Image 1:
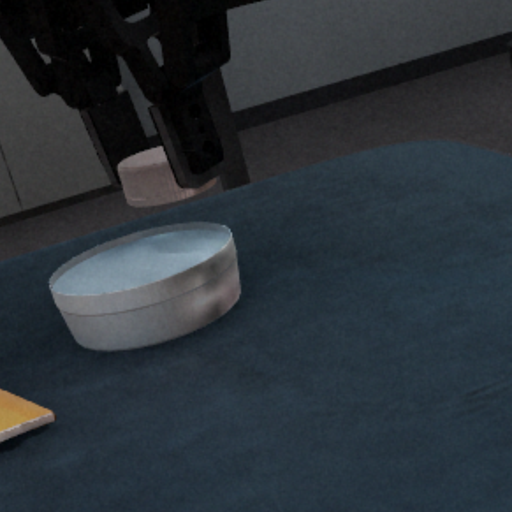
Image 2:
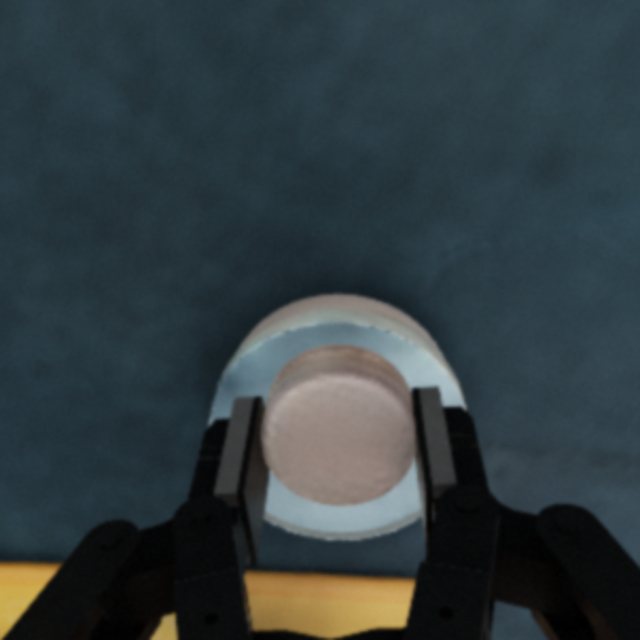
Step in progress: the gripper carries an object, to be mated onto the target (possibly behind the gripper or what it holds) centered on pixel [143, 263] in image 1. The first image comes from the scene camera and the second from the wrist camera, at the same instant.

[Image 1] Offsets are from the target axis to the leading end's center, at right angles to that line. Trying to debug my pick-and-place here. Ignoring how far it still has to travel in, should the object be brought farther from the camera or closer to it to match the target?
Closer
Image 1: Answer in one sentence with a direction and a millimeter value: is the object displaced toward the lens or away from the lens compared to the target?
It is displaced 11.4 mm away from the lens.
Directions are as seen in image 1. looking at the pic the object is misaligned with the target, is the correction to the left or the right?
to the left
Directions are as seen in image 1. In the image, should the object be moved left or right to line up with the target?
Left
